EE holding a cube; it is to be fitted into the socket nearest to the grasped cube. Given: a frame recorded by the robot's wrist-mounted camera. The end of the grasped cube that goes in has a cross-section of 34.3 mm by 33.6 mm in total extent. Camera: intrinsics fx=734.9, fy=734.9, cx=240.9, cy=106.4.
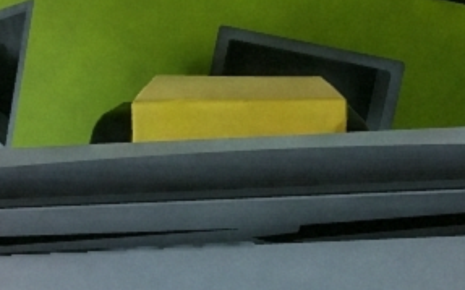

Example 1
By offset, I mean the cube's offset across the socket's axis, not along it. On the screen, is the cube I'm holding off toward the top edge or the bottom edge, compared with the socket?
bottom

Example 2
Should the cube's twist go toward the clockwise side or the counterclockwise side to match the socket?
clockwise

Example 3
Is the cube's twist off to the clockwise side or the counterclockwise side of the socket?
counterclockwise

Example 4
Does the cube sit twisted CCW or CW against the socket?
It sits twisted 11° CCW.

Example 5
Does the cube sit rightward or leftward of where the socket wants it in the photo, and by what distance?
Leftward, 11.3 mm
